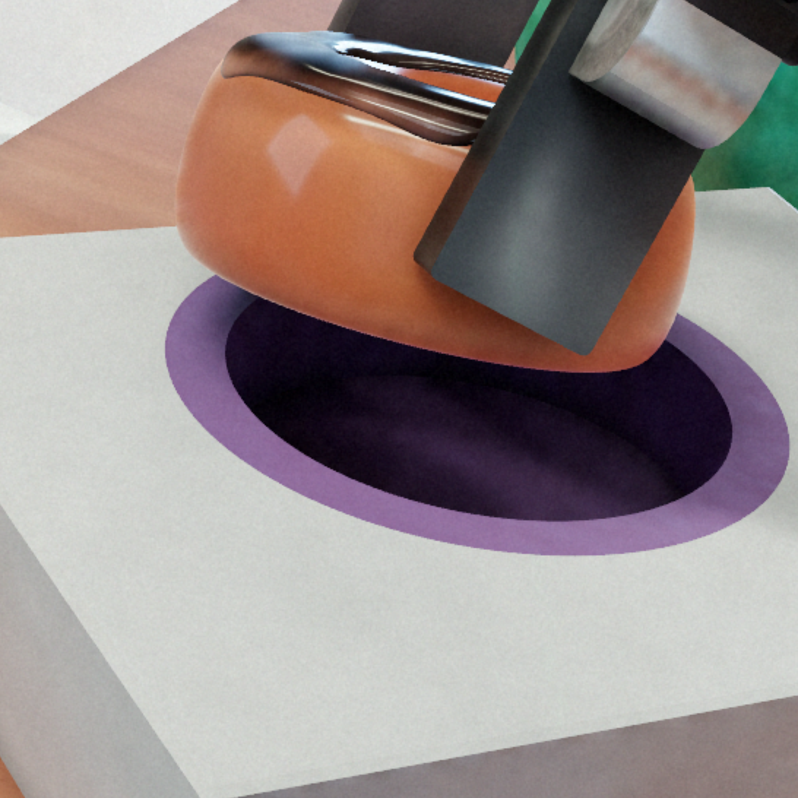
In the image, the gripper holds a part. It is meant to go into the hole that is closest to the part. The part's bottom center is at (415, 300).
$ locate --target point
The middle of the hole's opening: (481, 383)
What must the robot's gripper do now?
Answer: Tilt the part's top 3 degrees left and 16 degrees closer to the camera, pivoting on its bottom. Move the part 10 mm right and 2 mm closer to the camera. Then push it straight in.
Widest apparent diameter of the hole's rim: 514 px
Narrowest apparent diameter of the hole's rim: 240 px
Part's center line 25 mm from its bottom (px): (466, 93)
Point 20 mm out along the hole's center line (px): (511, 233)
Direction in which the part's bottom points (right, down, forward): [-0.25, 0.92, 0.30]
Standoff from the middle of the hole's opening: 8 mm
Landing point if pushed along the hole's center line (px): (404, 362)
